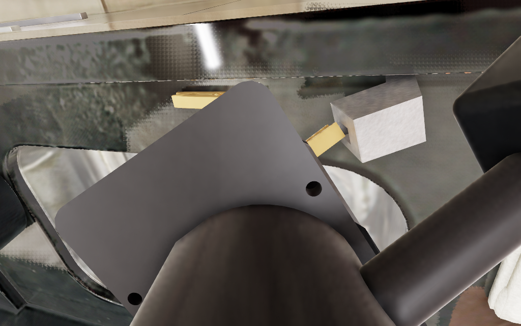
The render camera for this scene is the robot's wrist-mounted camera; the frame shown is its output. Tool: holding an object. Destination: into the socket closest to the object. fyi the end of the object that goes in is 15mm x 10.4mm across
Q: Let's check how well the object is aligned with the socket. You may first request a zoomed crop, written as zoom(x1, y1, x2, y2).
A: zoom(270, 80, 370, 180)
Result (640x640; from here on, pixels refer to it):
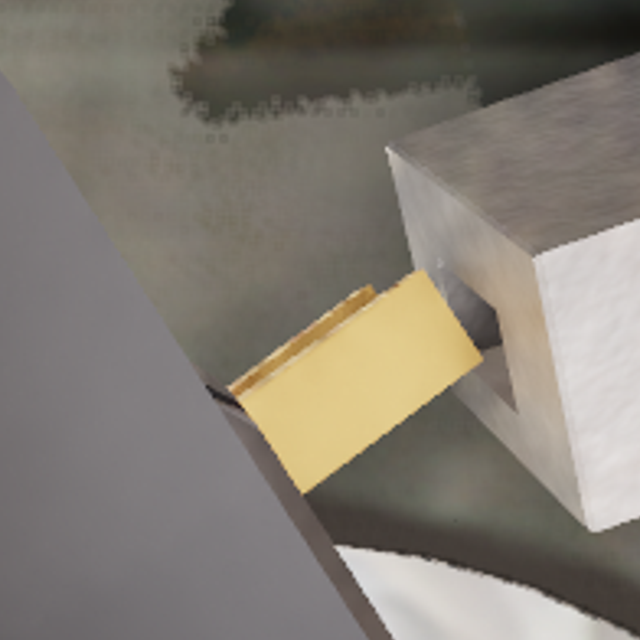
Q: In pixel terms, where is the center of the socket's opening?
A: (477, 335)
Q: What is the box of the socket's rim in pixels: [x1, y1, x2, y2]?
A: [437, 259, 518, 415]
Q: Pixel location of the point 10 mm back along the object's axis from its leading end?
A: (341, 381)
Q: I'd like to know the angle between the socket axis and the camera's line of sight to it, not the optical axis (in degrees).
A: 76
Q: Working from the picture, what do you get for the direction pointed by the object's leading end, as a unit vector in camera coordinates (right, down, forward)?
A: [0.80, -0.59, 0.13]
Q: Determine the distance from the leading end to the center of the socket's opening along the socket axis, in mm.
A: 4.7
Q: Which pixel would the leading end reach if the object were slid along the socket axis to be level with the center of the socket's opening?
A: (465, 306)
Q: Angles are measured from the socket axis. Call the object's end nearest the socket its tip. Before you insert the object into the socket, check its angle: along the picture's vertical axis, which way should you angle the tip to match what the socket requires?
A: Down
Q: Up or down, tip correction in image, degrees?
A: Down 17°
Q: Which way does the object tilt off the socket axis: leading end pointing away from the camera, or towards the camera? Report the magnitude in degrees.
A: 10° away
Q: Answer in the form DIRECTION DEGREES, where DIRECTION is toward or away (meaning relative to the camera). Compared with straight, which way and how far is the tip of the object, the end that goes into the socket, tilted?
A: away 10
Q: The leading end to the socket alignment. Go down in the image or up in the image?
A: Down
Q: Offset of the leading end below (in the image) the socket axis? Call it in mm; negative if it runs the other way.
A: -3.1
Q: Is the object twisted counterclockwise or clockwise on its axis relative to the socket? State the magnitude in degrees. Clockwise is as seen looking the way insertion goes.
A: 20° counterclockwise
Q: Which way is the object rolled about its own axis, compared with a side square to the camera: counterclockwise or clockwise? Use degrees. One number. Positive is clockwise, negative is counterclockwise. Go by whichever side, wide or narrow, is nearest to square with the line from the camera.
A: 10
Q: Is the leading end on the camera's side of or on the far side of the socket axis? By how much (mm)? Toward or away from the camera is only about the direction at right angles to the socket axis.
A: 0.4 mm to the far side
